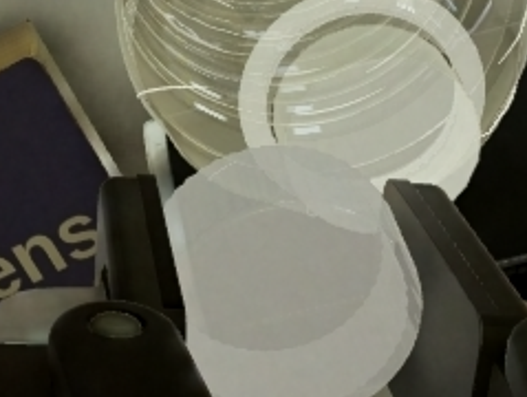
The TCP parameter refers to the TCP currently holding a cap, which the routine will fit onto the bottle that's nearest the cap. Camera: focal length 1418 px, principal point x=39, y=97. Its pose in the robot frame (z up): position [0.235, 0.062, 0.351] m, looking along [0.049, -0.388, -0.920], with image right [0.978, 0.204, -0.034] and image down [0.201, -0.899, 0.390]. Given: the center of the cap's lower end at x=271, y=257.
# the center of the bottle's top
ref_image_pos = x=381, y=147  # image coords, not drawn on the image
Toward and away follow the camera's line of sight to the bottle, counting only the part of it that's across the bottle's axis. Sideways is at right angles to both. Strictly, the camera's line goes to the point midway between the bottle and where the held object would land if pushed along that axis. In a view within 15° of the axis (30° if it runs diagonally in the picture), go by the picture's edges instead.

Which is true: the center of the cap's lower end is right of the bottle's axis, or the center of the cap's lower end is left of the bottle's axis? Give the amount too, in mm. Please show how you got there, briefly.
Leading end at x=271, y=257, bottle at x=381, y=147
Gap along the axis ≈ 13.6 mm
Pushed straight on, it lands at x=259, y=203
Its miss has a component of 134.3 px left
Scale that way ≈ 8.22 px/mm
Offset = 134.3 / 8.22 = 16.3 mm
=> left, 16.3 mm
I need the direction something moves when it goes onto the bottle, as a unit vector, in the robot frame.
[0.00, 0.00, -1.00]
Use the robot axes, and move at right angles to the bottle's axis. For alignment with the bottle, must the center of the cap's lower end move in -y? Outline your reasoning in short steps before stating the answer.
Move right ≈ 16.3 mm, along [0.84, 0.54, 0.00]
Move away from the camera ≈ -2.4 mm, along [0.54, -0.84, 0.00]
y: 16.3 × 0.54 + -2.4 × -0.84 = 10.8 mm
=> no
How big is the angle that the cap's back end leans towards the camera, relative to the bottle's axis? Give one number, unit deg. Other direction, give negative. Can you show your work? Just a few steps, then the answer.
If it were straight, the cap would be seen about 30° from end-on
It's seen about 31° from end-on
Its back end leans 31 - 30 = 1° away from the camera, so its leading end points towards the camera
=> -1
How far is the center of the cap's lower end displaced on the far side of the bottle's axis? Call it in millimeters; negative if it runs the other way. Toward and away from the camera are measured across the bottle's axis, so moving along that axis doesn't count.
2.4
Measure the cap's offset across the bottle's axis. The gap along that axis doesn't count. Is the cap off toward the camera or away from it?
away
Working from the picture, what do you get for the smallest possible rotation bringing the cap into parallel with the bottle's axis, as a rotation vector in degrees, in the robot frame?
[0, -2, 0]
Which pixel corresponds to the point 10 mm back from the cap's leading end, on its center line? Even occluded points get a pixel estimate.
x=285, y=303
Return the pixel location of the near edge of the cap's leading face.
x=233, y=151
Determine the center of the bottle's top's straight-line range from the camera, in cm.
17.8 cm
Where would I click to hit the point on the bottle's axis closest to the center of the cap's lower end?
x=404, y=198
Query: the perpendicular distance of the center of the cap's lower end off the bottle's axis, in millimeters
16.5 mm
